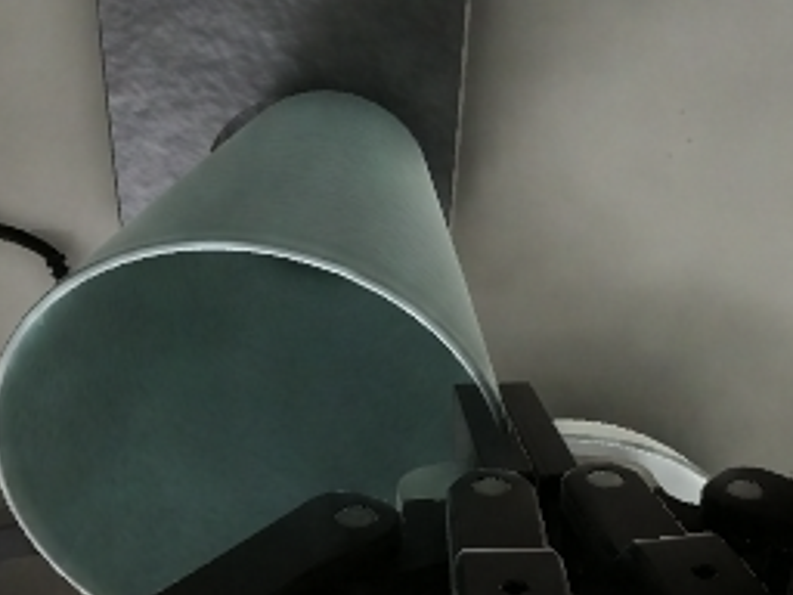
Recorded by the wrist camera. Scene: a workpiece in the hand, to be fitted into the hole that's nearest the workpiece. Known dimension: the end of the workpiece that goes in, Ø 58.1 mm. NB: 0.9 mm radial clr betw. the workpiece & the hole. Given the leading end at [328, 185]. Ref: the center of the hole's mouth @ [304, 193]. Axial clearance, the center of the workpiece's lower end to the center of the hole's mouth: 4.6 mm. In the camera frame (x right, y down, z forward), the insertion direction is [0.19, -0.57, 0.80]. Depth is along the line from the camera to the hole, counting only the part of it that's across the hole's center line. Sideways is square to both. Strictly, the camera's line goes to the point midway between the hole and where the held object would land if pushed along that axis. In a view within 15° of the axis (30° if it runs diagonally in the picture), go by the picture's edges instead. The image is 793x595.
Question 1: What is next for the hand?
Swing the workpiece's rear end 3° to the left and 7° further from the camera, pivoting on its leading end. Shift the workpiece 5.1 mm to the left and 8.3 mm further from the camera. Then guide it straight in.
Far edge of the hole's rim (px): [269, 270]
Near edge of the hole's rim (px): [344, 107]
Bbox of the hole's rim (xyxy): [205, 96, 408, 280]
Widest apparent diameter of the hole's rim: 208 px
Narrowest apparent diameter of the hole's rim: 178 px
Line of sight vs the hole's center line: 31°
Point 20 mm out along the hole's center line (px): [288, 227]
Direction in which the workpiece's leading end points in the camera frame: [0.10, -0.50, 0.86]
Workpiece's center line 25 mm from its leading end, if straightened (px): [308, 229]
